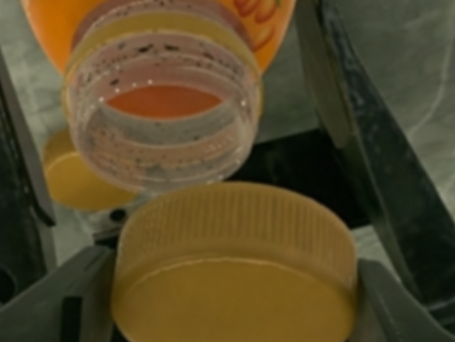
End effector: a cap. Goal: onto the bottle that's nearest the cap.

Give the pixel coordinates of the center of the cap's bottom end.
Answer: [239, 256]

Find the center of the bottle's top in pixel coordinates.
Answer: [166, 142]

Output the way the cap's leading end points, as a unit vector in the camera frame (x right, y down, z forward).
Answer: [0.00, -0.76, 0.65]

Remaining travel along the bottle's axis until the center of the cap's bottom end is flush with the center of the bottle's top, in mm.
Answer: 31.3 mm

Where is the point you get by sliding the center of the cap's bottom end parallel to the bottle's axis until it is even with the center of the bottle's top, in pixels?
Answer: [226, 122]

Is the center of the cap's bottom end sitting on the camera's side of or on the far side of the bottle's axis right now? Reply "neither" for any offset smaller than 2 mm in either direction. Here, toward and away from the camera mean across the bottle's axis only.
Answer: Camera's side

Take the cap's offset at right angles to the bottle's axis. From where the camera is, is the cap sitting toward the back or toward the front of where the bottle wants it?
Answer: front

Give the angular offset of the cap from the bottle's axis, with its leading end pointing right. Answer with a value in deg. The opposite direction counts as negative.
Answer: +8

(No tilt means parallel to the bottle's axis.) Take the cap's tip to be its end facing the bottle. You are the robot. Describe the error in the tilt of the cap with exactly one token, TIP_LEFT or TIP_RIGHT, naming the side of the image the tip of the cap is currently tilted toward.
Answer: TIP_RIGHT

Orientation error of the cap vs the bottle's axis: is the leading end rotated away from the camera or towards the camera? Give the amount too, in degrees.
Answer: Away, 1°

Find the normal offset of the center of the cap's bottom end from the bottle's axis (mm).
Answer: 12.9 mm
